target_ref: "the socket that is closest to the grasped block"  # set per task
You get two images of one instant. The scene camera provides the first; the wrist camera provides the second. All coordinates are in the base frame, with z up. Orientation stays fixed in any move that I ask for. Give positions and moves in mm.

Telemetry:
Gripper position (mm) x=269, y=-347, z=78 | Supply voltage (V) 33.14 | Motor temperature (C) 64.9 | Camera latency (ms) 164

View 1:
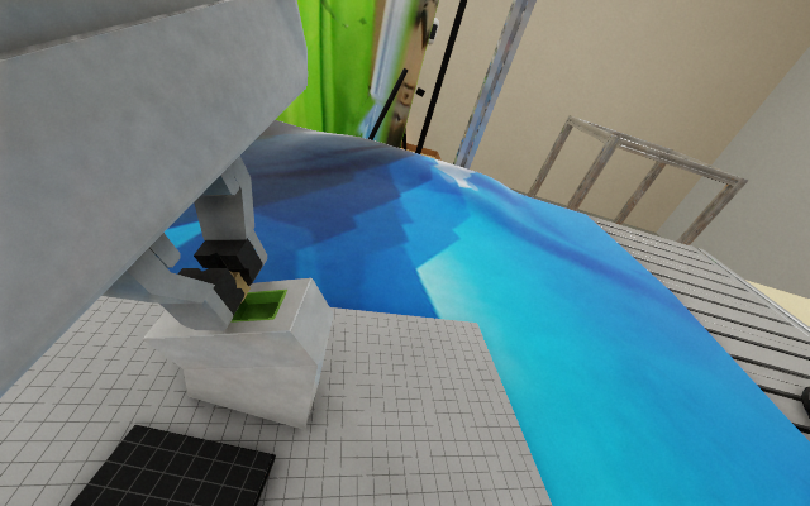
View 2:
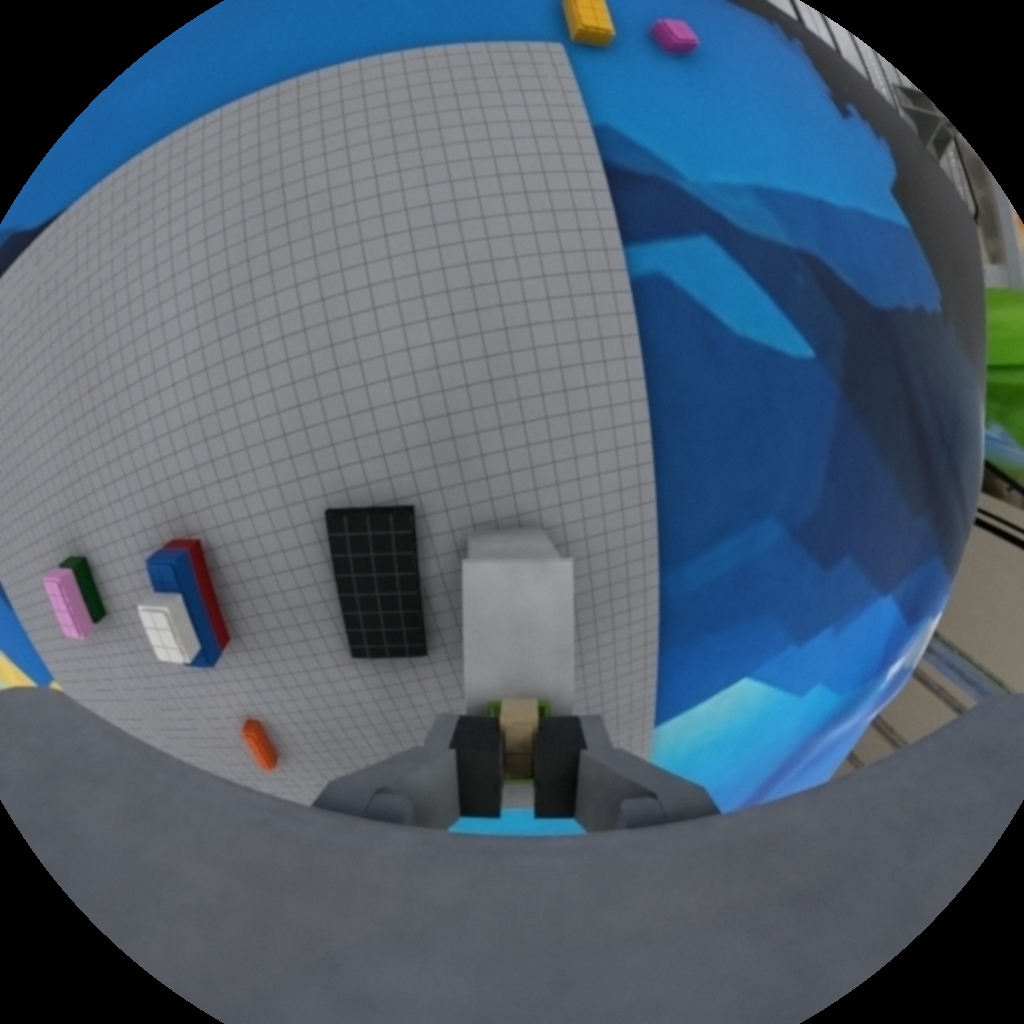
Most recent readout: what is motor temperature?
64.9 C
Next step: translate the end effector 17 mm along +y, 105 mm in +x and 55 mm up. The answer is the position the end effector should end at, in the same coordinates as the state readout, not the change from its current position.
x=374, y=-330, z=133
